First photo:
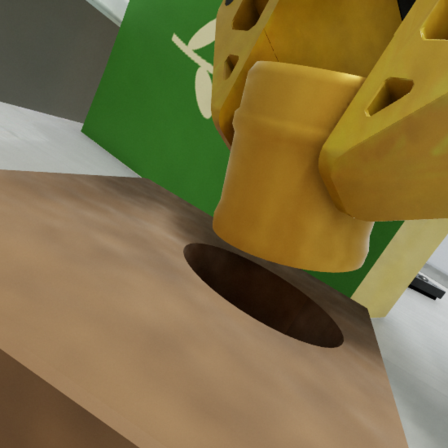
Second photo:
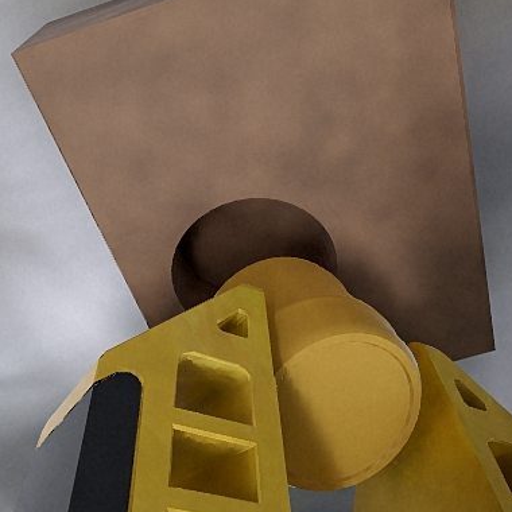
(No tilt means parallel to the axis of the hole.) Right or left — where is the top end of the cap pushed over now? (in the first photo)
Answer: It is pushed over to the left.
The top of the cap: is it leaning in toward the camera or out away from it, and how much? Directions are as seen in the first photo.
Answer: In toward the camera, 9 degrees
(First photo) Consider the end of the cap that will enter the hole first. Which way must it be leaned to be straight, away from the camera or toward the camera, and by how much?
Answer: Toward the camera, 9°
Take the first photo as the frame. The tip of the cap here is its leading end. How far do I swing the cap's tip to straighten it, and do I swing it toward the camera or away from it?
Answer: 9°, toward the camera
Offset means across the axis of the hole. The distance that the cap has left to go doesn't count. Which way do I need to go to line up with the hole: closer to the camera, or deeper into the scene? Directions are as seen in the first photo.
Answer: Closer to the camera.
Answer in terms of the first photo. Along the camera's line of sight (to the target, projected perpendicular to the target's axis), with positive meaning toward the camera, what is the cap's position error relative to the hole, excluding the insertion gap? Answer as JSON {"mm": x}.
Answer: {"mm": -9.4}
